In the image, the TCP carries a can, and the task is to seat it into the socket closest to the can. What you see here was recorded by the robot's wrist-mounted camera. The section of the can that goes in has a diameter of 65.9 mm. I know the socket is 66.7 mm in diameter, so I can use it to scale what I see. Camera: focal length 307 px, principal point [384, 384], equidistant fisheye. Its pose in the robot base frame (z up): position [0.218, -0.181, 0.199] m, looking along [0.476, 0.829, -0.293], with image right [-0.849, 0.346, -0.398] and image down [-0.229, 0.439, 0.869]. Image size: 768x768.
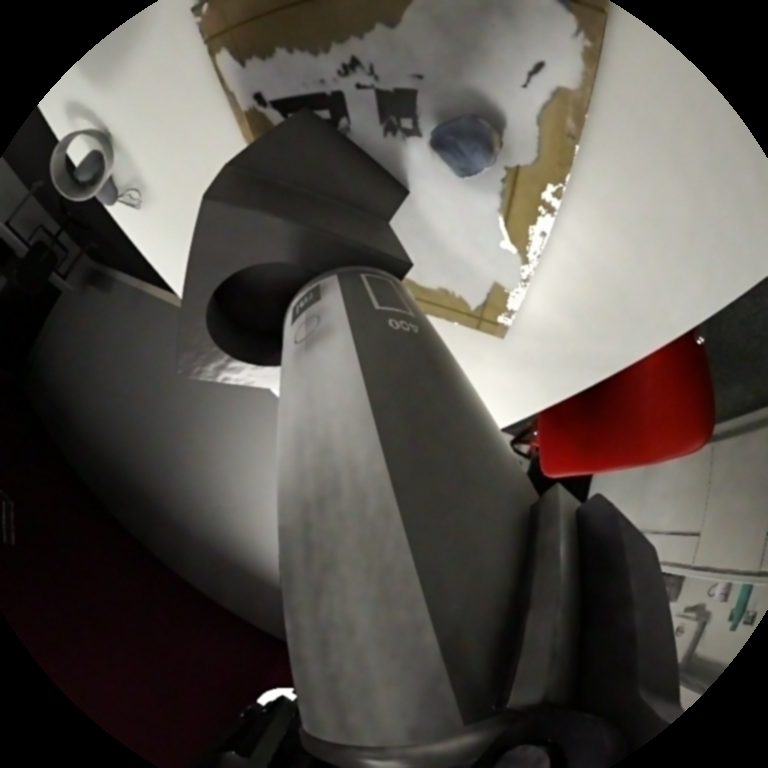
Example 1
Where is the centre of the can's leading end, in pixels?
[353, 332]
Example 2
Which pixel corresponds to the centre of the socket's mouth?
[275, 322]
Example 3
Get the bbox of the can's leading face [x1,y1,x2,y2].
[283, 265, 419, 385]
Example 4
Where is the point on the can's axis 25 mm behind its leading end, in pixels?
[361, 363]
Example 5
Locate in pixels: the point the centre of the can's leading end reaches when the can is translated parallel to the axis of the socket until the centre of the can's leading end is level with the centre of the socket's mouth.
[349, 319]
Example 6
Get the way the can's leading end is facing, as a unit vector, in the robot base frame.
[0.68, 0.26, -0.69]
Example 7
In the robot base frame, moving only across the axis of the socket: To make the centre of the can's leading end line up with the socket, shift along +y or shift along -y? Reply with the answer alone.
-y
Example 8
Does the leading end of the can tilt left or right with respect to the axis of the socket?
right
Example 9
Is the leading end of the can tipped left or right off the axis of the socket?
right
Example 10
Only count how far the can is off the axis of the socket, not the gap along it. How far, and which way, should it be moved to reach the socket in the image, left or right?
35.9 mm left
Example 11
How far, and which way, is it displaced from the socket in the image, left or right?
35.9 mm right
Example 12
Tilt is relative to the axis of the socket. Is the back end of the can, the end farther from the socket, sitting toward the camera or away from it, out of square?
Toward the camera
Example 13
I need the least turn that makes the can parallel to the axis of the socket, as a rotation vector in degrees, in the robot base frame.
[-11, 4, -10]
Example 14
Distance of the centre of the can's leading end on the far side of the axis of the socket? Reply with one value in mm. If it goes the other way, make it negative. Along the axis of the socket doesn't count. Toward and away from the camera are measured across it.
5.7
